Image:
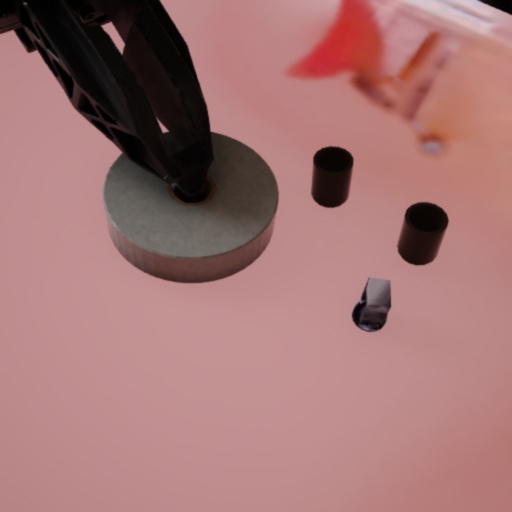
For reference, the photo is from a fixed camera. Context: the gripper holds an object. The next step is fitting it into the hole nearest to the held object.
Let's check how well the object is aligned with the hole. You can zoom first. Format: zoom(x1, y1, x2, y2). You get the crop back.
zoom(140, 140, 240, 240)
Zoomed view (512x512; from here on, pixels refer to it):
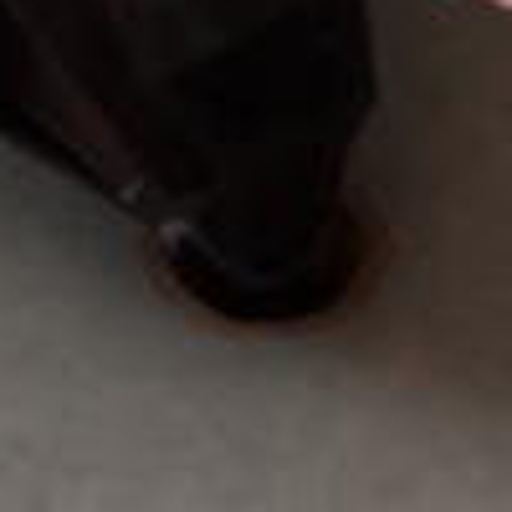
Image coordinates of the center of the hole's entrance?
[265, 246]
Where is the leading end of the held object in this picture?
[243, 221]
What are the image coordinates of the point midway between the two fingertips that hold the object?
[274, 179]
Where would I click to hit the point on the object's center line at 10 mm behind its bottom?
[257, 135]
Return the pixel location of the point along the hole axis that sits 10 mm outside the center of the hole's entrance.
[265, 143]
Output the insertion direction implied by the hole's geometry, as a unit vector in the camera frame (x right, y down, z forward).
[-0.08, 0.60, 0.80]
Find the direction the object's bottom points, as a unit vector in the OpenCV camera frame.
[-0.19, 0.46, 0.87]
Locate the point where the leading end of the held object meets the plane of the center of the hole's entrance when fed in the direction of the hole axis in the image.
[243, 254]
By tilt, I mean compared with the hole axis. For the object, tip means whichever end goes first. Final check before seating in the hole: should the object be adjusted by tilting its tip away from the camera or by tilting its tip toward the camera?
It should be adjusted by tilting its tip 9° toward the camera.
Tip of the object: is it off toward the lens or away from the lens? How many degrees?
Away from the lens, 9°
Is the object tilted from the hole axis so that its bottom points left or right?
left
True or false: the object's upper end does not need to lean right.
true
